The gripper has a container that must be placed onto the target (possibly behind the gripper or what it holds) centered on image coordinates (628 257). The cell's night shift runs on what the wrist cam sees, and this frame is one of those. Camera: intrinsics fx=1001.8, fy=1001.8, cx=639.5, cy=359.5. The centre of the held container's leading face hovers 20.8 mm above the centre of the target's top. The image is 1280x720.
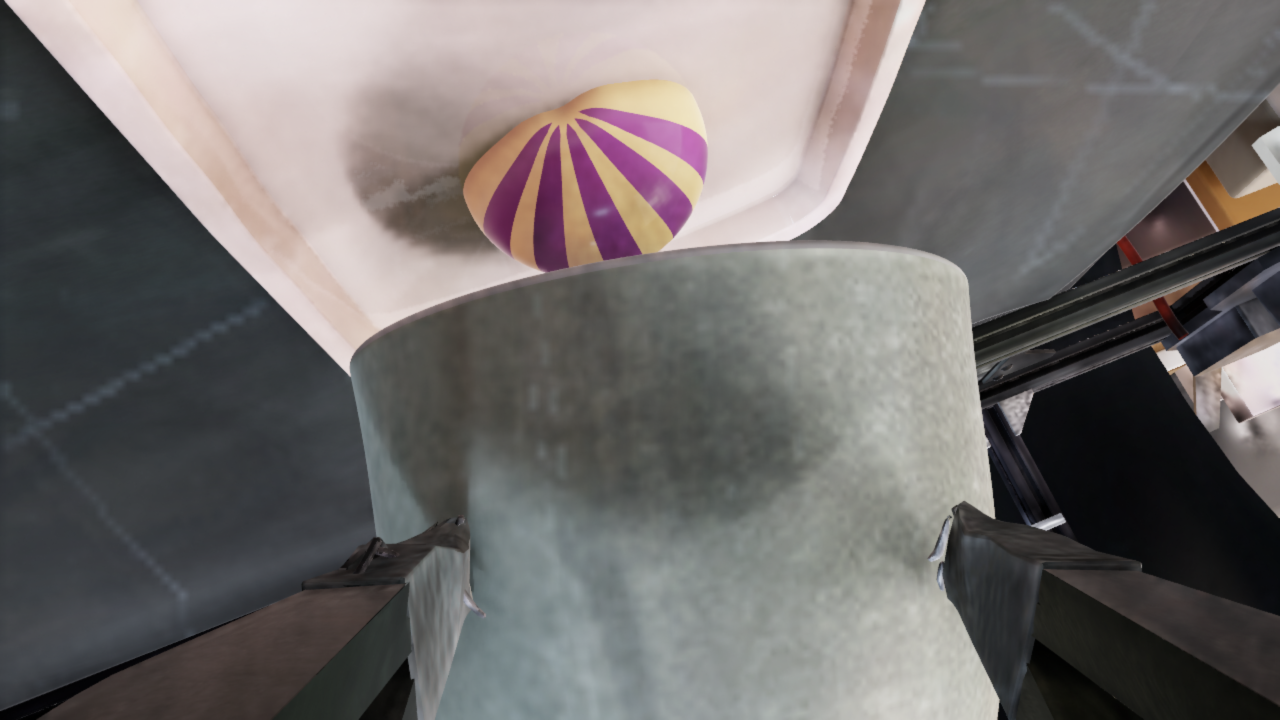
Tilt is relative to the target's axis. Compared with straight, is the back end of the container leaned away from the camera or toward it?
Away from the camera
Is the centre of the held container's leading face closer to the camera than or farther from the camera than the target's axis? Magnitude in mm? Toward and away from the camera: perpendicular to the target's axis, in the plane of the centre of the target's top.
Closer, 5 mm
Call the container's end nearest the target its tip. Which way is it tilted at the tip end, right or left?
right
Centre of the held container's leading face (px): [661, 333]
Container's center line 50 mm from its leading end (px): [694, 576]
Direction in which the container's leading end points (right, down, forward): [-0.13, -0.97, 0.19]
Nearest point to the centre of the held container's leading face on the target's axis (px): [663, 340]
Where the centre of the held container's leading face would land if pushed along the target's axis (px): [624, 249]
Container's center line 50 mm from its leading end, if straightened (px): [758, 557]
